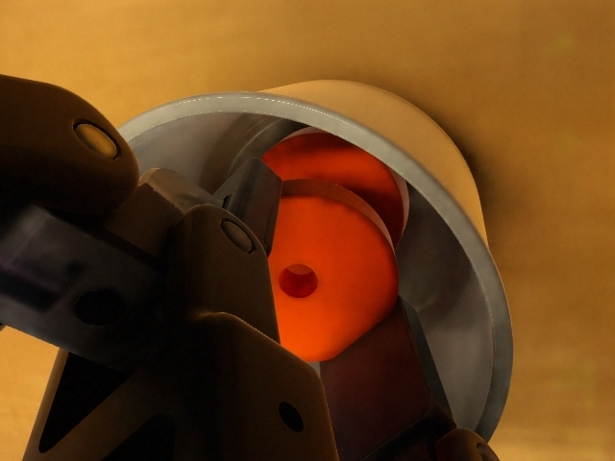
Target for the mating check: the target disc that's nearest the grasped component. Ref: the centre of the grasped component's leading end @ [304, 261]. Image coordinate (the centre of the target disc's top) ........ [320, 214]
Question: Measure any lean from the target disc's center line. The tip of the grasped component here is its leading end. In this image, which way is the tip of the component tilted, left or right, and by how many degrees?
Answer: Left, 16 degrees
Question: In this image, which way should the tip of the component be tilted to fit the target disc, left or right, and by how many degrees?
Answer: Right, 16 degrees
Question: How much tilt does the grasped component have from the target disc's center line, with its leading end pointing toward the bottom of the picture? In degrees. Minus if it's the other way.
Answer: -1
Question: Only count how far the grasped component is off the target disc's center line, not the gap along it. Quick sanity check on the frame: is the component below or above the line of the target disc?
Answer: Below
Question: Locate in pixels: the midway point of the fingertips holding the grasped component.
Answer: [304, 266]
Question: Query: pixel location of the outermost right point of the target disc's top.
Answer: [403, 223]
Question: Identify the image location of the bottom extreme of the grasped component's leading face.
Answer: [305, 336]
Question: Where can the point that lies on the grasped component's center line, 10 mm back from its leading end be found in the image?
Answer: [303, 285]
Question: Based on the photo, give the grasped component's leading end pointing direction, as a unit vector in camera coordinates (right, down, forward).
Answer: [0.02, -0.40, 0.91]
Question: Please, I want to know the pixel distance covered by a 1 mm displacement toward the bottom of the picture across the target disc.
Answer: 4.2
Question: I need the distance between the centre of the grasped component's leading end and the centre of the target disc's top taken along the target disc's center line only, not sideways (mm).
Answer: 13.1 mm
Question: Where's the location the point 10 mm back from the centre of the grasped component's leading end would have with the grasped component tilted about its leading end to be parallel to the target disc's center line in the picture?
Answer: [289, 283]
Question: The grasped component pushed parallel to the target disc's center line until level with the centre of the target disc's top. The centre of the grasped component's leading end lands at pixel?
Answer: [321, 237]
